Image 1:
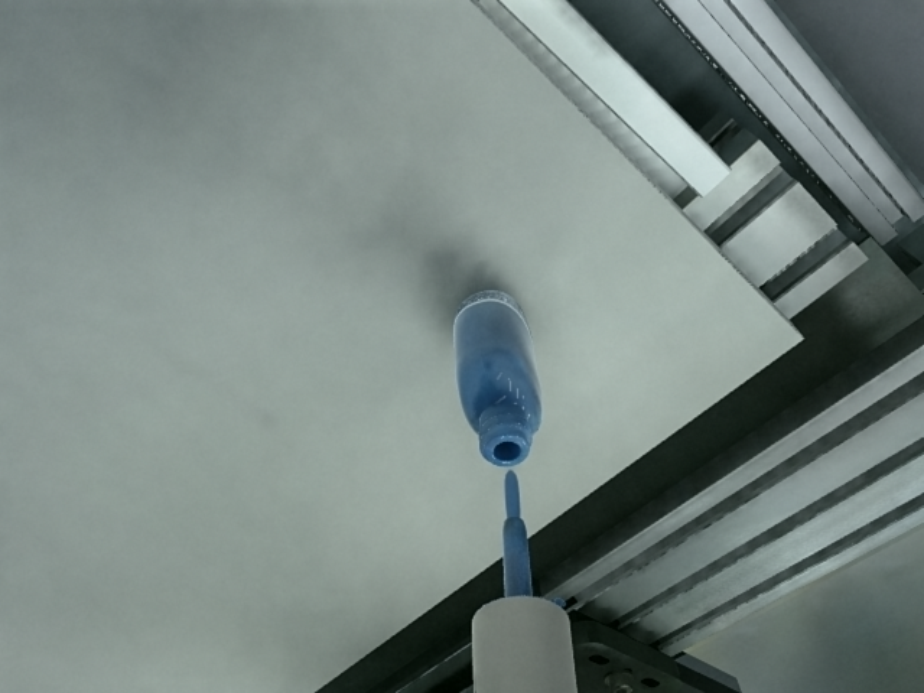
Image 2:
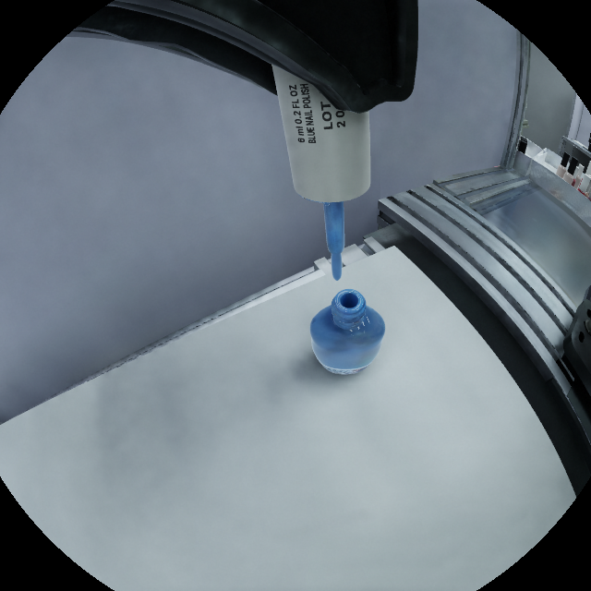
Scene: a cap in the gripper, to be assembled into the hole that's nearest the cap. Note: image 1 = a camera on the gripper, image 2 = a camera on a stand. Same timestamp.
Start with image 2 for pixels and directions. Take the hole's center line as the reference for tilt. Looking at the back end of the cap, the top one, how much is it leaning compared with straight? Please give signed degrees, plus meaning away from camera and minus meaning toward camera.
-2°

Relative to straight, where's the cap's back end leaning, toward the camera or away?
It's leaning toward the camera.

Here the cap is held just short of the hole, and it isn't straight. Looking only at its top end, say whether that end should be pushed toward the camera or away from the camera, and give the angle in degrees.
Away from the camera, 2°

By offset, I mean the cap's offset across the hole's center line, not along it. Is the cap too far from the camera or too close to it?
Too far from the camera, by 1.0 mm.

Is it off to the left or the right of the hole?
left

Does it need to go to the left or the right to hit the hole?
right
